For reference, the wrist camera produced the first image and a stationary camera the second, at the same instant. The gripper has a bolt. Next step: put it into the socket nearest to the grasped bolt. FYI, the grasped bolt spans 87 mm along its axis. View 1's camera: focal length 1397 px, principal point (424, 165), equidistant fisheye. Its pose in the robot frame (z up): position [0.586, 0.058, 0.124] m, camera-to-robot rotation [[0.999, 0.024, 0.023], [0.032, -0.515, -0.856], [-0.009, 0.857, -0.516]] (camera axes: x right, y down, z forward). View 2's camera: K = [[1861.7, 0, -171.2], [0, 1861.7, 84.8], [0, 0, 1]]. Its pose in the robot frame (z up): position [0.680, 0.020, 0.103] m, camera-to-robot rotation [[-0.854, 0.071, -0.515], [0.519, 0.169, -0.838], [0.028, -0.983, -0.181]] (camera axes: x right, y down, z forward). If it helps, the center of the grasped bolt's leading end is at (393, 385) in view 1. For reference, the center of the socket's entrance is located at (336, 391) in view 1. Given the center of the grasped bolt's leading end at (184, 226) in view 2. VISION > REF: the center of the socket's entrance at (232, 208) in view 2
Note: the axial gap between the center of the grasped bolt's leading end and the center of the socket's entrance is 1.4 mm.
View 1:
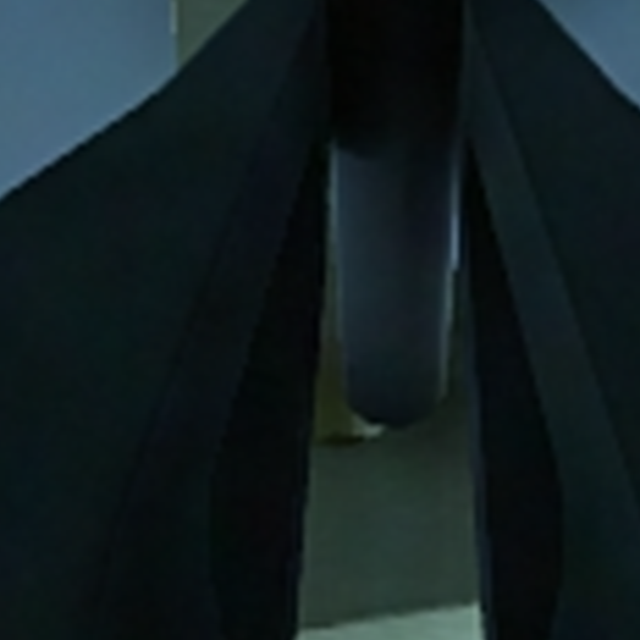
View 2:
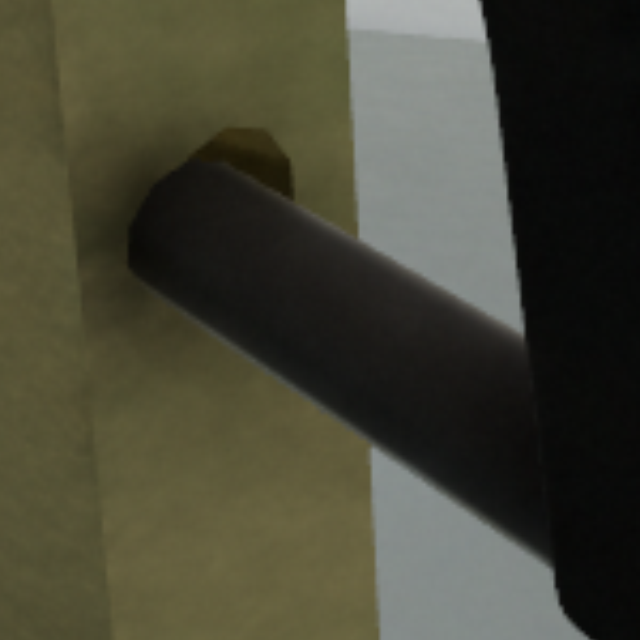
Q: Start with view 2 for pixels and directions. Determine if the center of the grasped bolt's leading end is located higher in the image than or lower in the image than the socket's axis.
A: lower

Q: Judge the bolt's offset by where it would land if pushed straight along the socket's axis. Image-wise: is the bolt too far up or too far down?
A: Too far down

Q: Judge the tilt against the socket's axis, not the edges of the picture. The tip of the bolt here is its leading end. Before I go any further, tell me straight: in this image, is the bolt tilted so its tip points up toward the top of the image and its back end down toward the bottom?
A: Yes

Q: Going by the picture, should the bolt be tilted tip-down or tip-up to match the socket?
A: tip-down

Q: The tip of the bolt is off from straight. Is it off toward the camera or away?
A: toward

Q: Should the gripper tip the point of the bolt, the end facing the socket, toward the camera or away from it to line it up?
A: Away from it

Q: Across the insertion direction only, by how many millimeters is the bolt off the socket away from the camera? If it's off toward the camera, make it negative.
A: -6 mm

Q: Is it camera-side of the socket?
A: Yes.

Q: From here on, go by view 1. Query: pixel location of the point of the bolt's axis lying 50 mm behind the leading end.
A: (393, 33)

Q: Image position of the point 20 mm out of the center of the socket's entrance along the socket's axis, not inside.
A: (330, 313)

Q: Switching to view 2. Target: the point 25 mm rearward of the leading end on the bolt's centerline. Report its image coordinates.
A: (445, 390)

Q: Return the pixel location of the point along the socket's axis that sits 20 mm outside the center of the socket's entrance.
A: (440, 275)

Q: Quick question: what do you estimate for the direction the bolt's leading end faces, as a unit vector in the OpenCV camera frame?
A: [-0.52, -0.36, 0.78]

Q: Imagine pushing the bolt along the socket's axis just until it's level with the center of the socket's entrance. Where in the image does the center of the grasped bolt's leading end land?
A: (171, 221)

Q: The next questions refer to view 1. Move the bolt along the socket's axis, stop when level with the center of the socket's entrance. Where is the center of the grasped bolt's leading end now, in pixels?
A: (393, 390)
